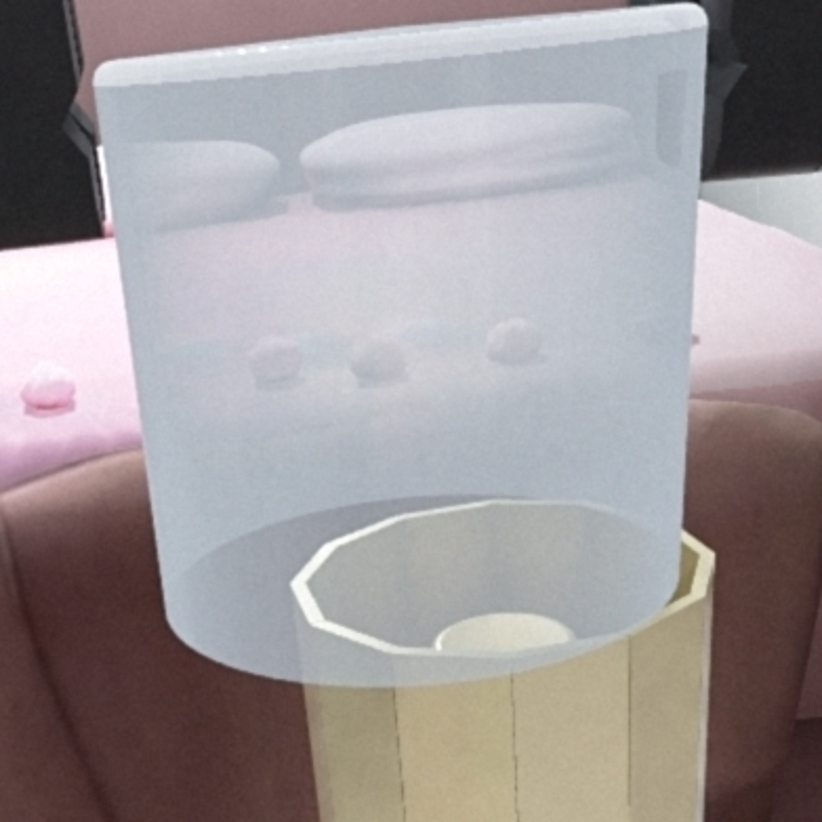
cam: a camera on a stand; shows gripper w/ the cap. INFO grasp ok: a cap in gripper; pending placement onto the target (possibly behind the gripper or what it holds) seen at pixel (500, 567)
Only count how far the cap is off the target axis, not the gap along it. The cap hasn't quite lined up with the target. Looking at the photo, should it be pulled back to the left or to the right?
It should be pulled back to the right.
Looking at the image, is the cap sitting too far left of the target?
Yes
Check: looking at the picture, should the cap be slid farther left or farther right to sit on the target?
Farther right
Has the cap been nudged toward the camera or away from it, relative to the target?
Toward it
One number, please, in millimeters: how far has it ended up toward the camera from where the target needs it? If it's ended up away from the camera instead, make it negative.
+9.1 mm
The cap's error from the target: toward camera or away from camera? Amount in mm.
Toward camera, 9.1 mm.
